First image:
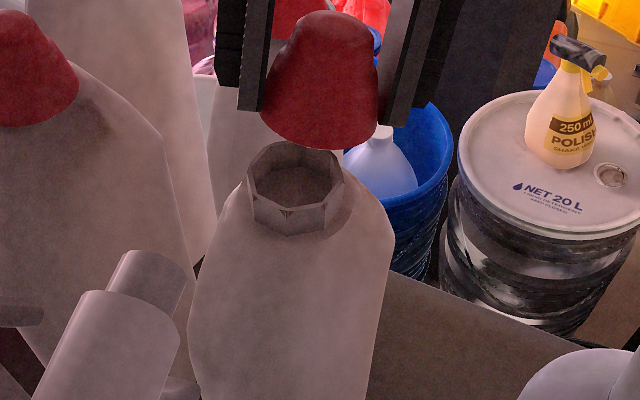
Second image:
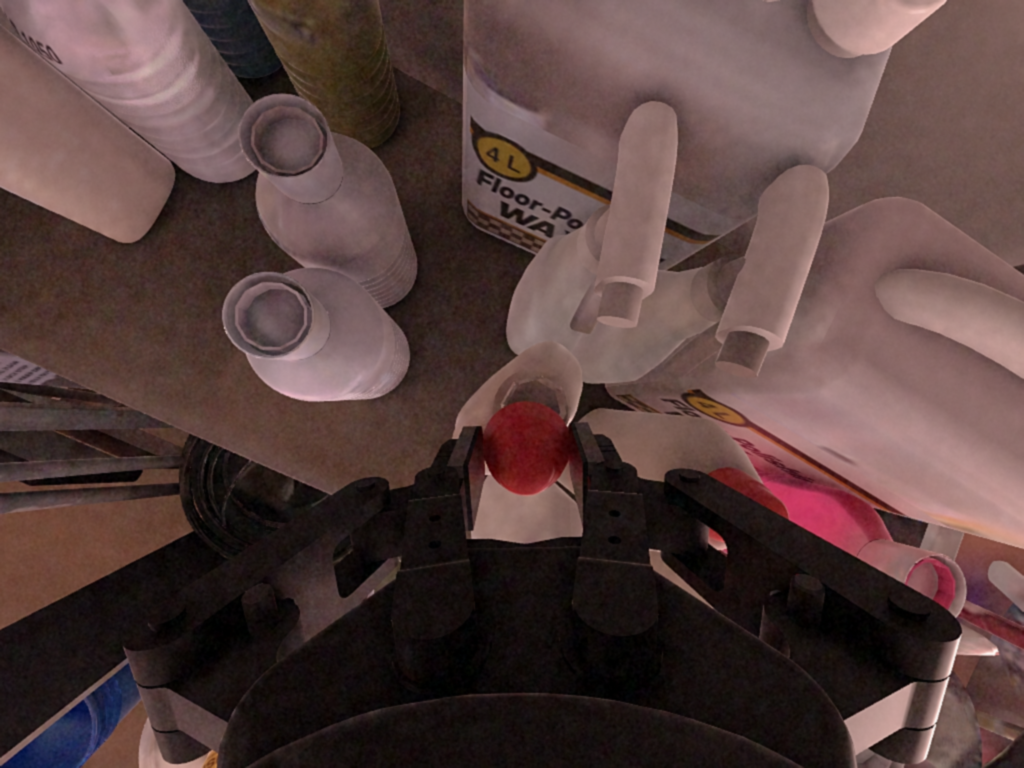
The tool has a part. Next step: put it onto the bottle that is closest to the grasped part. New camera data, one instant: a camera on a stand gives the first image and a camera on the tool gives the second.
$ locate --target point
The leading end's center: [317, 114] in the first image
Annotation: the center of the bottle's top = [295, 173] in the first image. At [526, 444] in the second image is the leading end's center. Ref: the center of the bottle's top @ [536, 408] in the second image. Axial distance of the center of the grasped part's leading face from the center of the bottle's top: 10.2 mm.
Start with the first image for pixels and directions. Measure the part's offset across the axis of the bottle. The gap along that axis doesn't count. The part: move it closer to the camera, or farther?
Closer
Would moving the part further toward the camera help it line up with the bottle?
Yes
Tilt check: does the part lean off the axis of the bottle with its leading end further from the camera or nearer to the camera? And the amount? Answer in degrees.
nearer, 8°
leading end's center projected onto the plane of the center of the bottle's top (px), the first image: [316, 139]
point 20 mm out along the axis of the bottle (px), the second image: [546, 410]
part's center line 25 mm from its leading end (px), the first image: [334, 36]
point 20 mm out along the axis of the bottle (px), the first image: [294, 122]
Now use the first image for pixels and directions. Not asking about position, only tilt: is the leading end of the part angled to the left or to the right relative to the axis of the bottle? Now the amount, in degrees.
left, 10°
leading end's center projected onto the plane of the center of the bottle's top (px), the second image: [522, 441]
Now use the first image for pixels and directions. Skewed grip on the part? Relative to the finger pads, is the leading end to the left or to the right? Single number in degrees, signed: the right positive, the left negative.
-1
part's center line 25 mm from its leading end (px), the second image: [525, 464]
